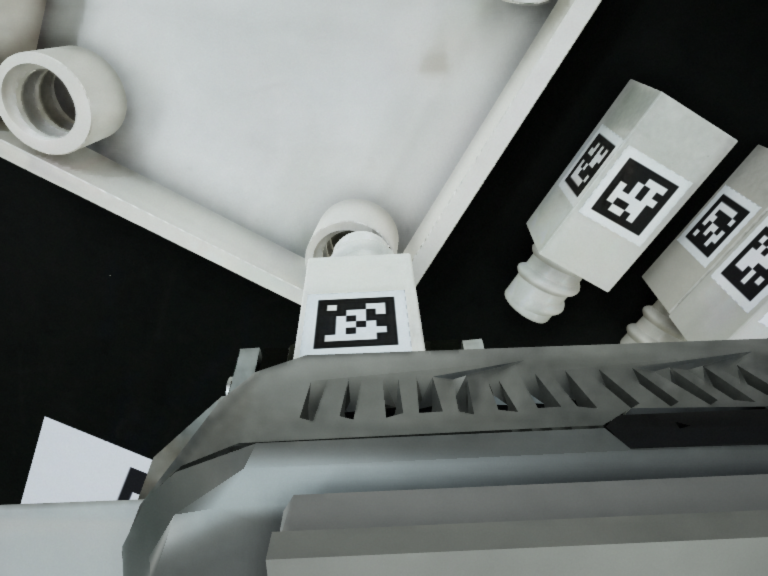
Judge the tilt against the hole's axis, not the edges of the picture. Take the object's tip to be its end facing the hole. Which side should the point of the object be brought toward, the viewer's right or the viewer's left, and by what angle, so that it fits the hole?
The viewer's right, 8°
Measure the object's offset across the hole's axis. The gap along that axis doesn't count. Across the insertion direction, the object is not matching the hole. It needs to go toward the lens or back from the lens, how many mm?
Back from the lens, 5.9 mm.
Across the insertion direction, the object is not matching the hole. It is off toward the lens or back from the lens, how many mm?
Toward the lens, 5.9 mm.
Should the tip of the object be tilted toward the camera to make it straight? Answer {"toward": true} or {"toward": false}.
{"toward": false}
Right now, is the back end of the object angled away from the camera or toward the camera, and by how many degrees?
Away from the camera, 4 degrees
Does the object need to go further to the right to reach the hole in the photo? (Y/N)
N
